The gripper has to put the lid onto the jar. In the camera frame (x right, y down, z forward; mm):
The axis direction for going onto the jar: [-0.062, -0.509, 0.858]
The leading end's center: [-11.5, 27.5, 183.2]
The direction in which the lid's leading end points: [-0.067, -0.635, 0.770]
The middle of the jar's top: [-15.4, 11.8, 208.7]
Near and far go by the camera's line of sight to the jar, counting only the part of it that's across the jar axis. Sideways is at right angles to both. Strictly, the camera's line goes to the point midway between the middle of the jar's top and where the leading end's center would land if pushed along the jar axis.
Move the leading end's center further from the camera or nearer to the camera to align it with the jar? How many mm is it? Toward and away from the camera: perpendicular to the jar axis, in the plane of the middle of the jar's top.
nearer, 0.4 mm
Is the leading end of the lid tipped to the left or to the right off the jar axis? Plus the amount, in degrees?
left, 0.6°
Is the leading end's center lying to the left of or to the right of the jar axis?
right
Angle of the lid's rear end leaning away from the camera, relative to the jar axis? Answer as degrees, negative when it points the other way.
+8.8
